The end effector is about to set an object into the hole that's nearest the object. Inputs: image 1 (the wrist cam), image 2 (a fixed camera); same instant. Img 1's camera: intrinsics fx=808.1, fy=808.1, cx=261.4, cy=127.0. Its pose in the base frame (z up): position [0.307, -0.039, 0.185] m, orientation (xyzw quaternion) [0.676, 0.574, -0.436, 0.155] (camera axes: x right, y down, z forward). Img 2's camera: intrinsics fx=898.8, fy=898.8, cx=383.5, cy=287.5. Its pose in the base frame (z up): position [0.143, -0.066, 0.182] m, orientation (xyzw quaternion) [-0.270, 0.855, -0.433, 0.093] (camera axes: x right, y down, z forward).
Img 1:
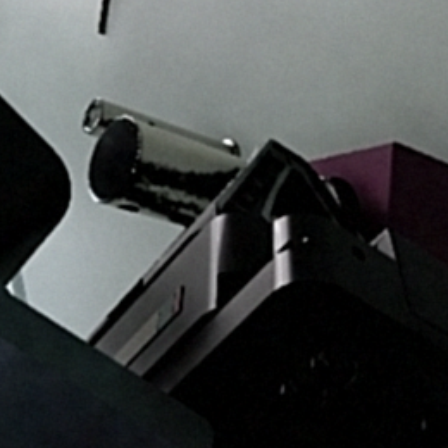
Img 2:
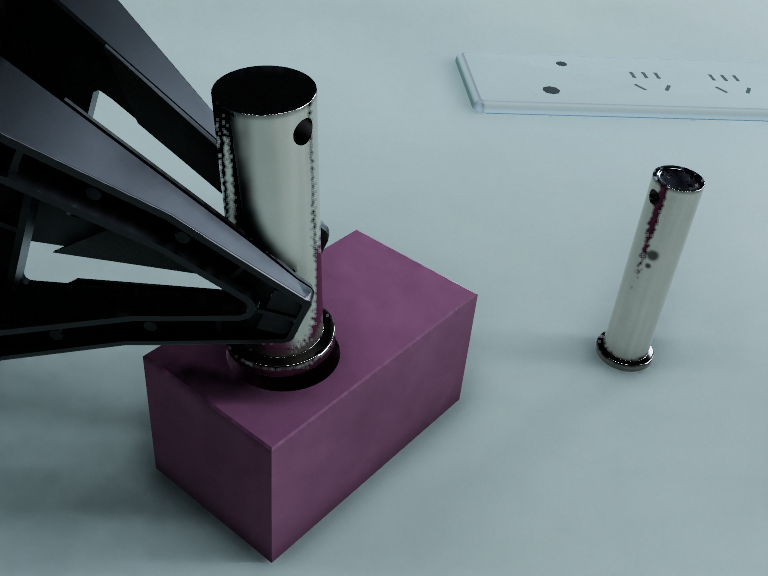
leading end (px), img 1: (314, 223)
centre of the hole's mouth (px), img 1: (324, 224)
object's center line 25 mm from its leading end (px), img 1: (245, 201)
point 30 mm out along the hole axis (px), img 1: (237, 197)
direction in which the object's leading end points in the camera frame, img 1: [0.72, 0.29, 0.62]
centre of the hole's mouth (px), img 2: (283, 351)
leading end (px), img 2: (281, 338)
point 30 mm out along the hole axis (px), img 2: (284, 247)
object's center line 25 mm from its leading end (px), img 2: (275, 254)
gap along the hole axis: 3.7 mm
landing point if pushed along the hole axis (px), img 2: (281, 350)
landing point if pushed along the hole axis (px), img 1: (324, 226)
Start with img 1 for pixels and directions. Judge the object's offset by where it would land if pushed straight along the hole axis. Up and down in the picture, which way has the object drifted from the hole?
Down
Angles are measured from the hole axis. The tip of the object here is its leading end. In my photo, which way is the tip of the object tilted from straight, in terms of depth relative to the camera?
Away from the camera
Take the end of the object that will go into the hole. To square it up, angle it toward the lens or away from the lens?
Toward the lens
